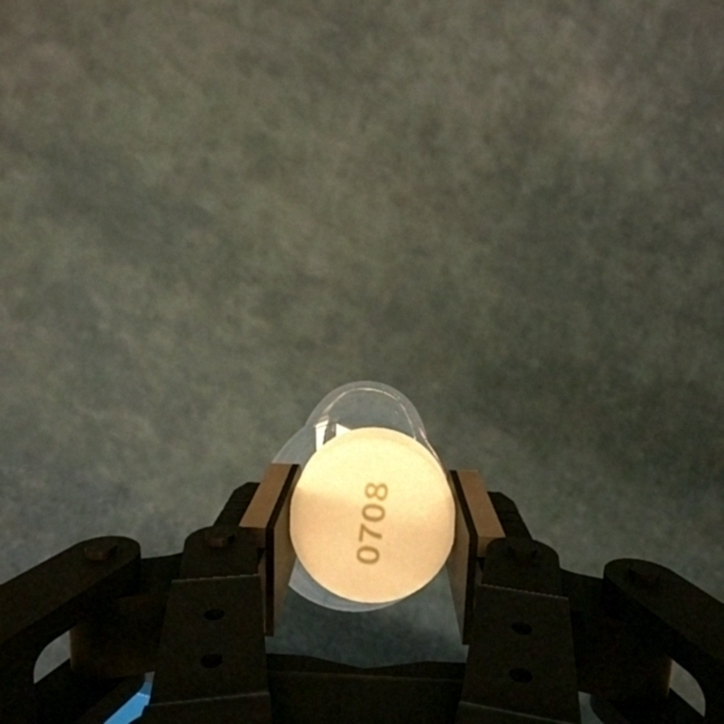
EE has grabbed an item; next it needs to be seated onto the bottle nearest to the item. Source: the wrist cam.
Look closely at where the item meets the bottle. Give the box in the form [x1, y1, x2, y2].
[260, 240, 680, 660]
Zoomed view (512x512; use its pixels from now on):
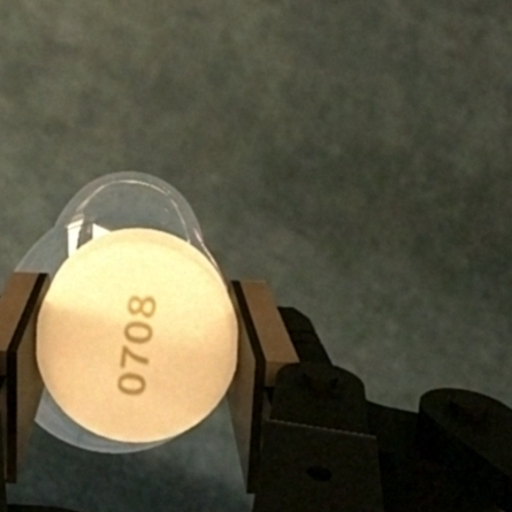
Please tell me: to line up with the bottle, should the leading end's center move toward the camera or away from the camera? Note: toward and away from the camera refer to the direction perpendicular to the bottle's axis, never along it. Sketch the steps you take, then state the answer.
Leading end at [137, 318], bottle at [108, 380]
Gap along the axis ≈ 7.7 mm
Pushed straight on, it lands at [138, 308]
Its miss has a component of 75.4 px toward the camera
Scale that way ≈ 4.8 px/mm
Offset = 75.4 / 4.8 = 15.7 mm
Answer: Away
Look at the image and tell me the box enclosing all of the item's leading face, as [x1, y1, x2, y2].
[46, 227, 229, 407]
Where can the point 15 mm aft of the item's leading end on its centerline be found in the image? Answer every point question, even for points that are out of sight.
[136, 342]
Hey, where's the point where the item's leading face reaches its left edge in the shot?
[46, 308]
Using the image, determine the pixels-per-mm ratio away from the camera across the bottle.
4.8
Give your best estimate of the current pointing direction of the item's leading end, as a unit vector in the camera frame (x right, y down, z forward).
[0.03, -0.07, 1.00]
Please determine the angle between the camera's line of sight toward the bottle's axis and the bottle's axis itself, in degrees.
20°
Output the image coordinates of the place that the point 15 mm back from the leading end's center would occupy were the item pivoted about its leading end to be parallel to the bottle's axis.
[136, 341]
